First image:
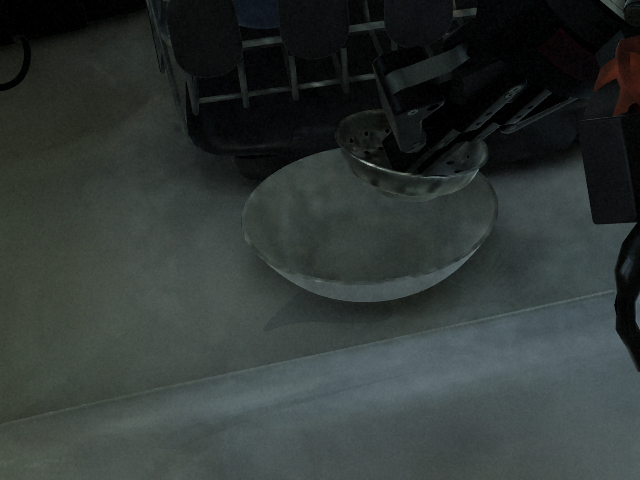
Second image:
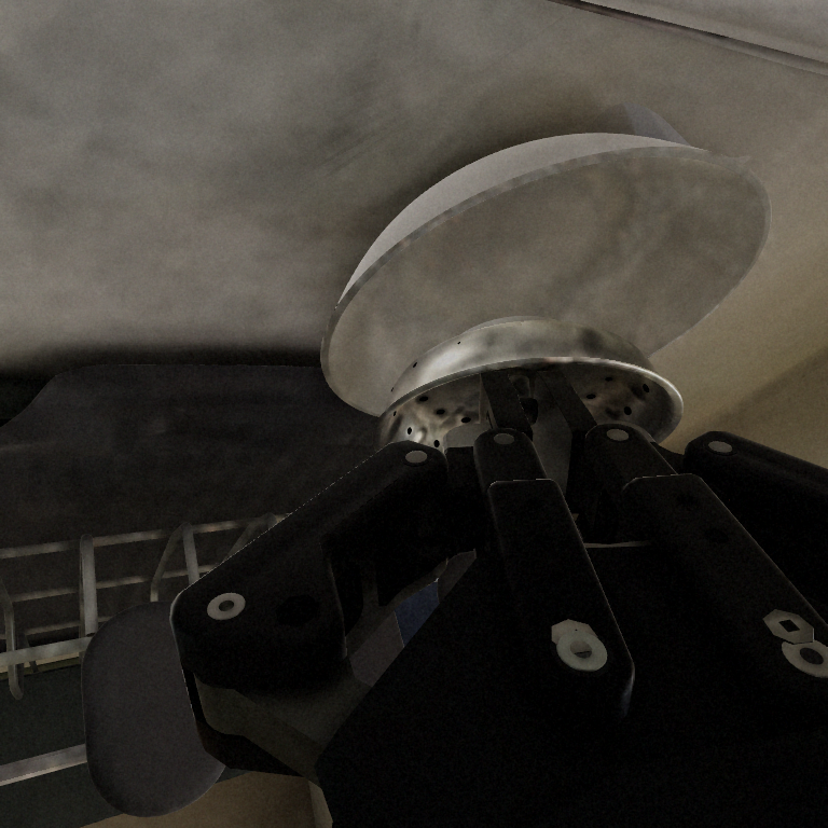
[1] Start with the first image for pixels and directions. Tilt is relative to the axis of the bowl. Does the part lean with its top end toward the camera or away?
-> away
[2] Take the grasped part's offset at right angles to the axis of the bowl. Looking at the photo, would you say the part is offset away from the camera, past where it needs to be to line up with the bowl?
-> No
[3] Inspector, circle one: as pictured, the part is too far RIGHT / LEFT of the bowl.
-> Right
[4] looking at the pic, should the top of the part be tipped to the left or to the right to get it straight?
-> left
